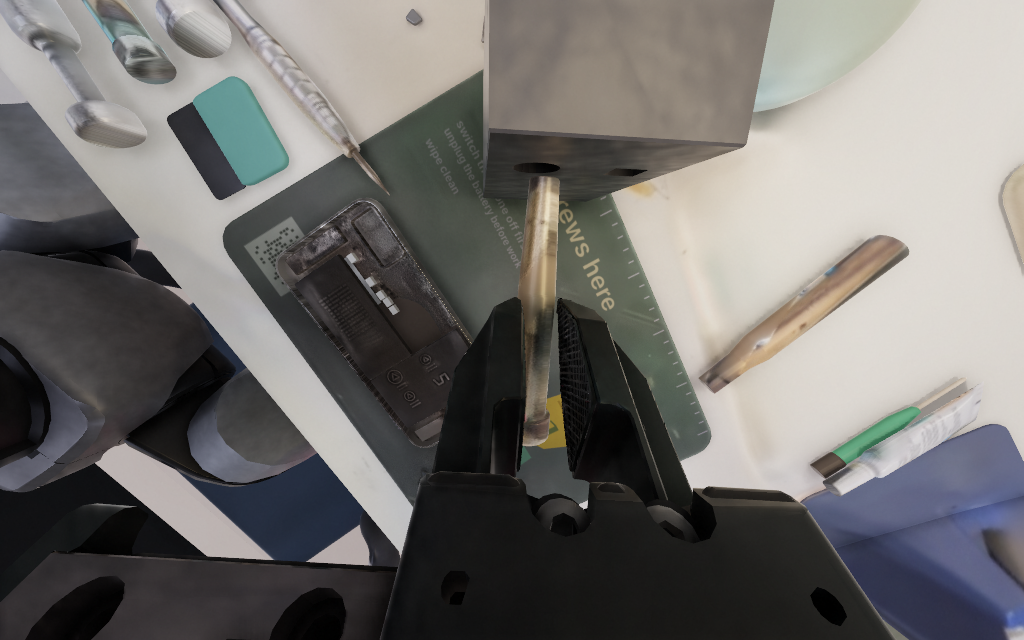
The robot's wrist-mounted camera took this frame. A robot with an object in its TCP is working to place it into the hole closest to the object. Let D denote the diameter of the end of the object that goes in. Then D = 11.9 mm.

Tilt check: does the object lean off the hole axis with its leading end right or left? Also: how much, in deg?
1° right
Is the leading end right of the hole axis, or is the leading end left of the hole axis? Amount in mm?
2.7 mm right
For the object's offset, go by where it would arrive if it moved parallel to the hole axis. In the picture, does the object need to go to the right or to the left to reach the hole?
It needs to go to the left.
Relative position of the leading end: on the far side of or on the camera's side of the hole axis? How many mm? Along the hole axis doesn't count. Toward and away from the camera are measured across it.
1.6 mm to the far side
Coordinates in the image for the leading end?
(544, 178)
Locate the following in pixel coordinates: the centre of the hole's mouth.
(536, 168)
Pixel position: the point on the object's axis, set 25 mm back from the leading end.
(538, 262)
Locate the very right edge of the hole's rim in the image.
(560, 168)
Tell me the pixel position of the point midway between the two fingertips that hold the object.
(535, 303)
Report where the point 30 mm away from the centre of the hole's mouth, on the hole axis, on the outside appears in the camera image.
(531, 270)
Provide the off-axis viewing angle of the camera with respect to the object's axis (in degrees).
79
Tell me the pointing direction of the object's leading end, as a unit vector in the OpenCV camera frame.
[0.05, -0.97, -0.24]
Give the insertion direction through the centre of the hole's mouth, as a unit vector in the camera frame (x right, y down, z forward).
[0.02, -0.97, -0.25]
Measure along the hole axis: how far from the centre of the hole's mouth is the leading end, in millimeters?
2.6 mm
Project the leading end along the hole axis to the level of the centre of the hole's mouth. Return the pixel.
(545, 169)
